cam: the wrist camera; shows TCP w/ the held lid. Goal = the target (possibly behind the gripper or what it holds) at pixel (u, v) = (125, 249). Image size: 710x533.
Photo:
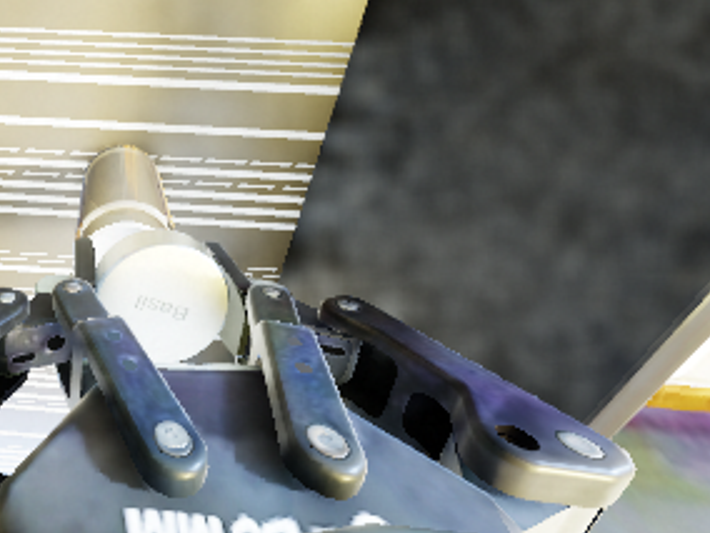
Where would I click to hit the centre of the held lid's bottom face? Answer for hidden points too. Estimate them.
(154, 287)

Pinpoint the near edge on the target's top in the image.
(119, 204)

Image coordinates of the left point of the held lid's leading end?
(91, 296)

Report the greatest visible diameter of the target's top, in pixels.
100 px

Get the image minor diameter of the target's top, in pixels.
85 px

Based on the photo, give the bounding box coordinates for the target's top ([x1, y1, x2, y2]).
[75, 204, 175, 289]

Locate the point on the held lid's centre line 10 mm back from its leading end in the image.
(159, 302)

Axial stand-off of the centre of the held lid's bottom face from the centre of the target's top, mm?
34.8 mm

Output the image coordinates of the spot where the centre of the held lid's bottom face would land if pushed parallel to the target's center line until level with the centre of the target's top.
(146, 237)

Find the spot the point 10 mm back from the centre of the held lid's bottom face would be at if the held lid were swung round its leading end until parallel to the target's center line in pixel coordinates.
(156, 306)

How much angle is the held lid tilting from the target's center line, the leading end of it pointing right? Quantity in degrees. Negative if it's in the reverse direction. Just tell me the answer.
-5

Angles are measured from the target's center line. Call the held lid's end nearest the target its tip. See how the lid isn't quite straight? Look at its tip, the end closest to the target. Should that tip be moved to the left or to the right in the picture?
Right

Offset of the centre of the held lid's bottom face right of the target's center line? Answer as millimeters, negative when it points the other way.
9.3

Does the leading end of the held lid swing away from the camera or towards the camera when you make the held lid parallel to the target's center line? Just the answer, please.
Towards

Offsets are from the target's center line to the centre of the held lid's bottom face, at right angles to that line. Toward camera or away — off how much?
4.8 mm toward the camera.
